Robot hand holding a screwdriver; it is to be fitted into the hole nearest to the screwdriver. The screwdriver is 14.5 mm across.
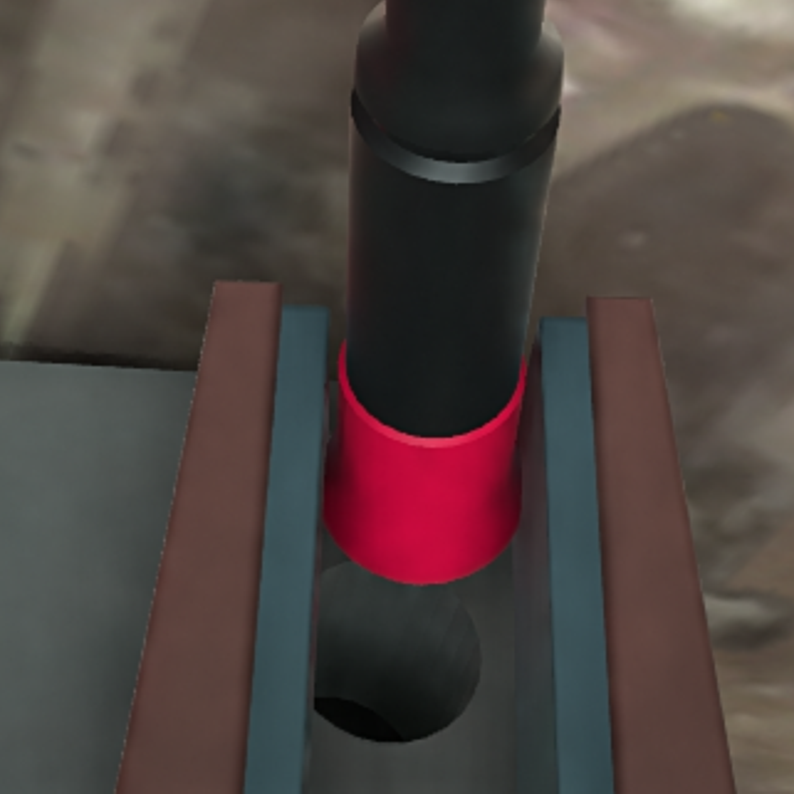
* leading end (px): [420, 495]
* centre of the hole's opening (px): [384, 646]
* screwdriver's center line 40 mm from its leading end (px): [457, 89]
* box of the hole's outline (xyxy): [285, 558, 481, 743]
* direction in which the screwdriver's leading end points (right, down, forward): [-0.06, 0.71, 0.70]
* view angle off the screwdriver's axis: 31°
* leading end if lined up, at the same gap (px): [443, 497]
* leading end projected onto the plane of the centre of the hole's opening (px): [364, 644]
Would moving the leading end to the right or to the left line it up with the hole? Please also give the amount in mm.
right, 1.5 mm
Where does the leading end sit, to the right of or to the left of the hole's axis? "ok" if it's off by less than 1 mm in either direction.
left
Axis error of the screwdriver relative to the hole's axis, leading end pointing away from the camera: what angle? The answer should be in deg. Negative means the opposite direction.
8
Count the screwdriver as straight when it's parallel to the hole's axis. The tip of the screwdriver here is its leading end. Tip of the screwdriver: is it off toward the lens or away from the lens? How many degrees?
Away from the lens, 8°
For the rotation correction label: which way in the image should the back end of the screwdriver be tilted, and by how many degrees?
Right, 8°
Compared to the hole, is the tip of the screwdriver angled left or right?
Right.
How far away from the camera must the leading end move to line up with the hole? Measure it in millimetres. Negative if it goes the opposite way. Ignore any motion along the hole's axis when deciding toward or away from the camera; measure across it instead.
0.5
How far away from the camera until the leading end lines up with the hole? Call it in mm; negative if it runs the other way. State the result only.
0.5
